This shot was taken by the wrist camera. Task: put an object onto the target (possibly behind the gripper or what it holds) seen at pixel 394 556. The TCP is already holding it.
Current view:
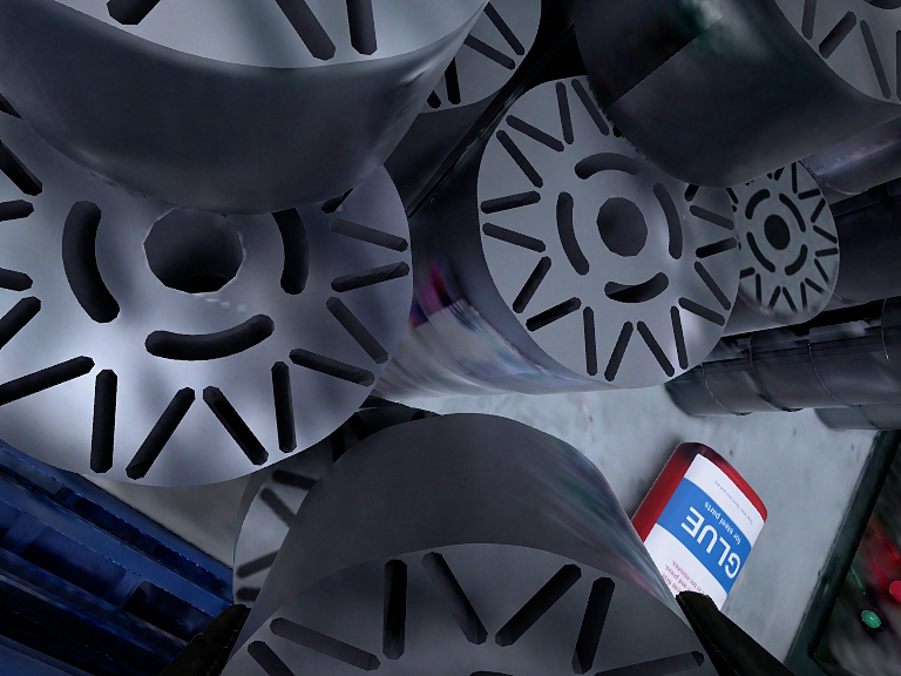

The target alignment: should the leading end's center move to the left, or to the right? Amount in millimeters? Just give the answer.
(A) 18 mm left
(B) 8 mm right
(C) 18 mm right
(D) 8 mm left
D
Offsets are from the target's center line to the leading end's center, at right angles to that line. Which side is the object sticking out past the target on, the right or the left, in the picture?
right
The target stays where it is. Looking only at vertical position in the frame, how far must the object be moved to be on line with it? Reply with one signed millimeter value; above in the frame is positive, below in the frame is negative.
-1 mm
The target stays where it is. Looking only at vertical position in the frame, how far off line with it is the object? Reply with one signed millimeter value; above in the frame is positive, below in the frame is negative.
+1 mm
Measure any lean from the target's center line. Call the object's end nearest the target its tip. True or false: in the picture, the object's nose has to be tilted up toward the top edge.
False
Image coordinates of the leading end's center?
[461, 574]
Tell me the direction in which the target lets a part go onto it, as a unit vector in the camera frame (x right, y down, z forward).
[-0.37, 0.14, 0.92]
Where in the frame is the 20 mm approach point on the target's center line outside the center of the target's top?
[419, 579]
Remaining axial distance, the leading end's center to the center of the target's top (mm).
23 mm
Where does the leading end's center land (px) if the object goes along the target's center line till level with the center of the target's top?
[426, 549]
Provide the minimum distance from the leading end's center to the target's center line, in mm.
8 mm
